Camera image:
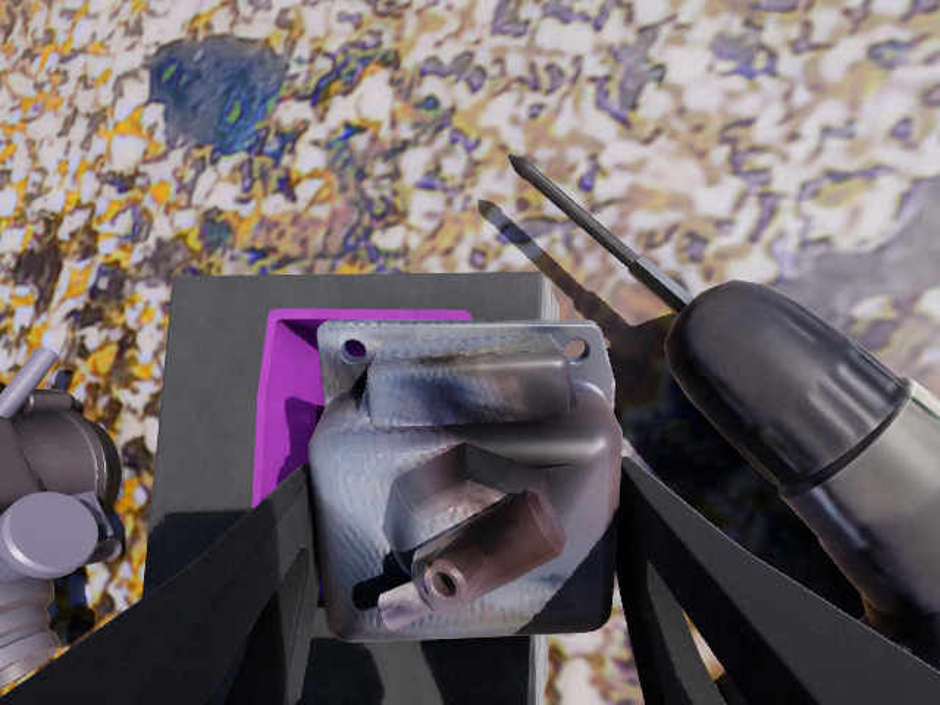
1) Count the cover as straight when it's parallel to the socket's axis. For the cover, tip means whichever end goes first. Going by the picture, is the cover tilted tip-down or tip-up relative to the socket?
tip-up
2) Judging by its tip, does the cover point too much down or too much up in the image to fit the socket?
up
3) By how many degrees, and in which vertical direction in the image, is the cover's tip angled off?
25° up
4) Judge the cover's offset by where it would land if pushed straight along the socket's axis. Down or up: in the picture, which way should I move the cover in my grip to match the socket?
up
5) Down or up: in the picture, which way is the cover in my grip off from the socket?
down
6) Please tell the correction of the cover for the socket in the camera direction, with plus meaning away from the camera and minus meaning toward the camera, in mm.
+31.4 mm
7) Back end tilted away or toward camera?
toward
